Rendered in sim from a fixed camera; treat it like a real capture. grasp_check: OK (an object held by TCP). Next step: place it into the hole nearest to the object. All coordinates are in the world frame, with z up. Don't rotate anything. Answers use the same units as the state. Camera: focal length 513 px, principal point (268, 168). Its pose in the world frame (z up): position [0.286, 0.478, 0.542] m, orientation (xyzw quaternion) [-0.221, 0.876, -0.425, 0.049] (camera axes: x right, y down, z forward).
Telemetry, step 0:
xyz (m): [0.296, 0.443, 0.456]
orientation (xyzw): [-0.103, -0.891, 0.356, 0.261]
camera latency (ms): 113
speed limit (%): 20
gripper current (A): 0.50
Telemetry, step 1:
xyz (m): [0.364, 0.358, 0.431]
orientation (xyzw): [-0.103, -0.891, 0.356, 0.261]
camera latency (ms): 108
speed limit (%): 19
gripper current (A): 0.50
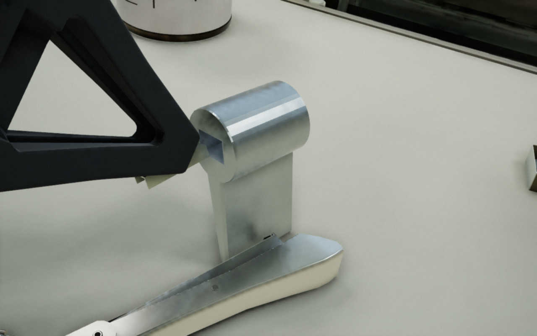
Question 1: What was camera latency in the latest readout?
108 ms
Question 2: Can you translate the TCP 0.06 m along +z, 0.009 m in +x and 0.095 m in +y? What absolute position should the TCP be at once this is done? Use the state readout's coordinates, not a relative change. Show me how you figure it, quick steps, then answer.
Now at [0.364, 0.358, 0.431]
Move by [0.009, 0.095, 0.060]
x: 0.364 + 0.009 = 0.373
y: 0.358 + 0.095 = 0.453
z: 0.431 + 0.060 = 0.491
Answer: [0.373, 0.453, 0.491]
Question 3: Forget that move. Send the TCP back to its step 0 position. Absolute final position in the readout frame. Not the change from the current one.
[0.296, 0.443, 0.456]
